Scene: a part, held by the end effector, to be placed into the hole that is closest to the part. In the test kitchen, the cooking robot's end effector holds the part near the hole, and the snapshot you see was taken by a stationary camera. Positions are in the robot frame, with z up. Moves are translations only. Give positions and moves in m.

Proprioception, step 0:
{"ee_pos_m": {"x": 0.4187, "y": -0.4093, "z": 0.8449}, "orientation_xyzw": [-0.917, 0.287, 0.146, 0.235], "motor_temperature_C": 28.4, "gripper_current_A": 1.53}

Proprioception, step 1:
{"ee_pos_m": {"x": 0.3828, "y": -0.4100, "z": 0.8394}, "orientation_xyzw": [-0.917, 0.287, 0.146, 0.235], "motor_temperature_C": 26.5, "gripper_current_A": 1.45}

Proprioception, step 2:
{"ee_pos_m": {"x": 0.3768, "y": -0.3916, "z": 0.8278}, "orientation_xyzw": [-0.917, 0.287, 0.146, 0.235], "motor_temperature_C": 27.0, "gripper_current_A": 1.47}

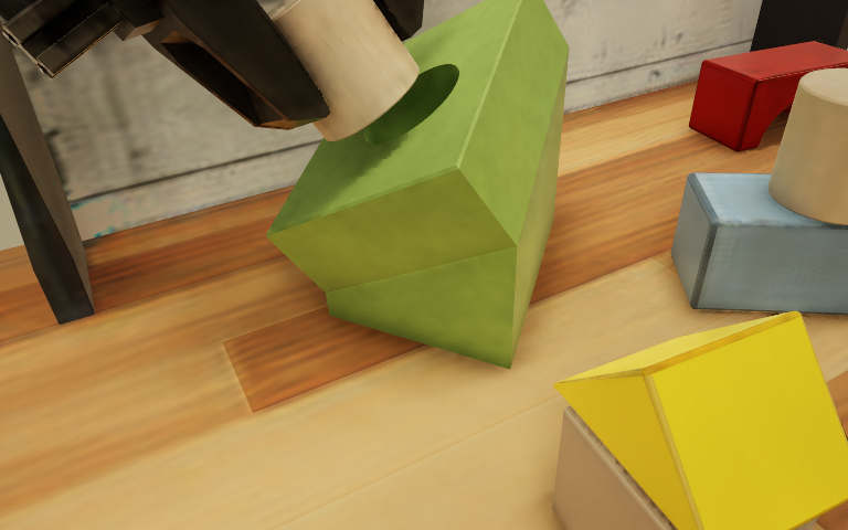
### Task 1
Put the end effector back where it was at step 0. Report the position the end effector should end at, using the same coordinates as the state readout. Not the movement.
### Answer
{"x": 0.4187, "y": -0.4093, "z": 0.8449}
